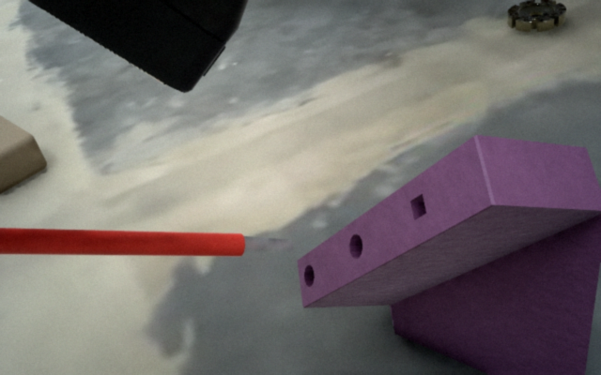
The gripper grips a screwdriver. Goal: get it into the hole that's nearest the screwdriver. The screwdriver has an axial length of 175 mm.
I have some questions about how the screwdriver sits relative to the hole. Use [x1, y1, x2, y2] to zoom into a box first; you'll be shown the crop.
[150, 100, 400, 350]
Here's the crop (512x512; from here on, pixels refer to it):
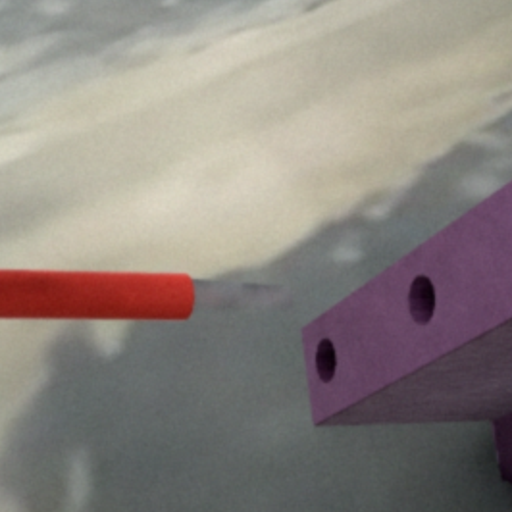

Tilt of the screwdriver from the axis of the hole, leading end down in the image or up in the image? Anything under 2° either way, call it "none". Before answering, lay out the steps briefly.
Leading end at (288, 298)
30 mm back along its center line: (63, 294)
If it were straight, that would be at (64, 295)
The difference has a component of 0.8 px up in the image
At about 8.25 px/mm, that's 0.8 / 8.25 = 0.1 mm
Its rear end leans asin(0.1 / 30) = 0° that way
So: none

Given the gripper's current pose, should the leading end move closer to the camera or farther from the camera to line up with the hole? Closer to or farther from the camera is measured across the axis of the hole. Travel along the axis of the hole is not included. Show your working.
Leading end at (288, 298), hole at (421, 300)
Gap along the axis ≈ 21.5 mm
Pushed straight in, it lands at (428, 300)
Its miss has a component of 6.4 px closer to the camera
Scale that way ≈ 3.73 px/mm
Offset = 6.4 / 3.73 = 1.7 mm
So: farther

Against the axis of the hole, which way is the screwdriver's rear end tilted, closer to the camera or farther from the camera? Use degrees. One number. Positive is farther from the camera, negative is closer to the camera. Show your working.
Leading end at (288, 298)
30 mm back along its center line: (63, 294)
If it were straight, that would be at (64, 295)
The difference has a component of 1.5 px farther from the camera
At about 2.2 px/mm, that's 1.5 / 2.2 = 0.7 mm
Its rear end leans asin(0.7 / 30) = 1° that way, so its leading end points closer to the camera
So: 1
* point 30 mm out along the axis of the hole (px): (223, 297)
